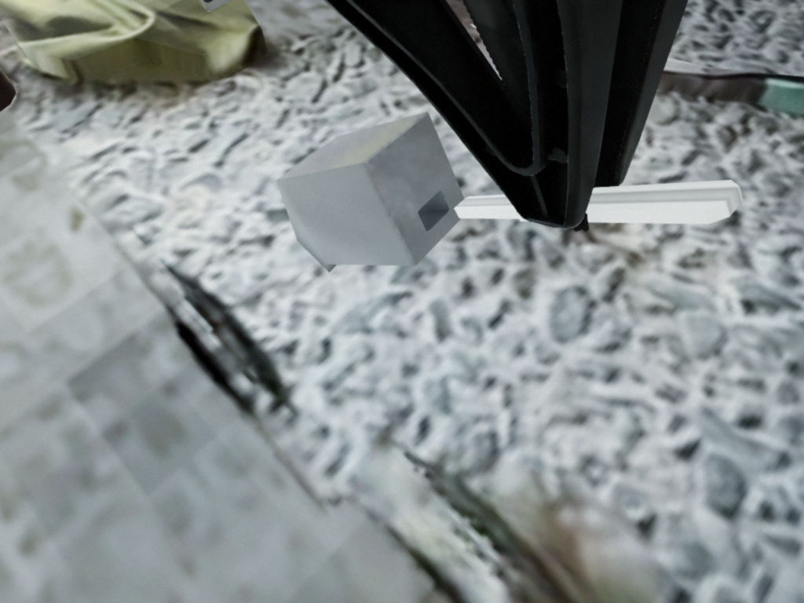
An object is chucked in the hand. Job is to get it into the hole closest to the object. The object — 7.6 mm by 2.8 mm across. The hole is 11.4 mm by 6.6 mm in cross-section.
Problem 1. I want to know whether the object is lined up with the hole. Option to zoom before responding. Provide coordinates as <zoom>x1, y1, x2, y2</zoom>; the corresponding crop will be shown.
<zoom>380, 120, 560, 300</zoom>
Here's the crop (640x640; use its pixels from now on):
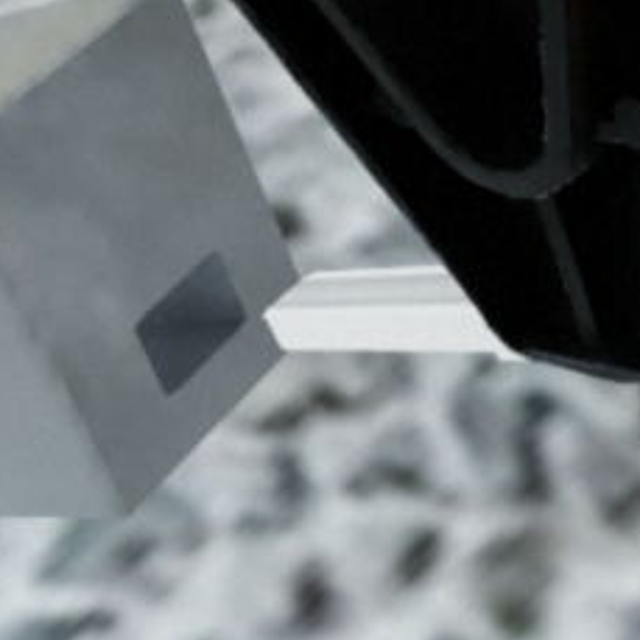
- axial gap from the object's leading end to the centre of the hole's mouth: 1.24 cm
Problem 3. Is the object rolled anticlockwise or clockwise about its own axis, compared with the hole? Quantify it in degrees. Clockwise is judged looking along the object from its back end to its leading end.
anticlockwise, 2 degrees
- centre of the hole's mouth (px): [192, 322]
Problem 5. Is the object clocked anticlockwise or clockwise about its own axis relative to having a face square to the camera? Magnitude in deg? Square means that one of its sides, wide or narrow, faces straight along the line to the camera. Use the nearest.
anticlockwise, 34 degrees
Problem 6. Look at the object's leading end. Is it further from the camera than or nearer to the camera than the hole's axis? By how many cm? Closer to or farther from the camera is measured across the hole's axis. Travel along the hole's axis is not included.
nearer, 0.28 cm
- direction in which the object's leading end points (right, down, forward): [-0.50, -0.14, 0.85]
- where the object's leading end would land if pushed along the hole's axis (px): [167, 321]
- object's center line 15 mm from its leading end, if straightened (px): [470, 295]
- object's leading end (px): [293, 310]
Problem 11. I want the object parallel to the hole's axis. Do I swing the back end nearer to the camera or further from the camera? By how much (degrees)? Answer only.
further, 14 degrees
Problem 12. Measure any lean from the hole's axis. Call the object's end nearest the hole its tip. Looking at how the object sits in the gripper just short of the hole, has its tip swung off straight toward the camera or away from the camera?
Its tip has swung 14° away from the camera.
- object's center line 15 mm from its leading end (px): [432, 307]
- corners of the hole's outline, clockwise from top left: [132, 326], [216, 246], [248, 319], [167, 400]
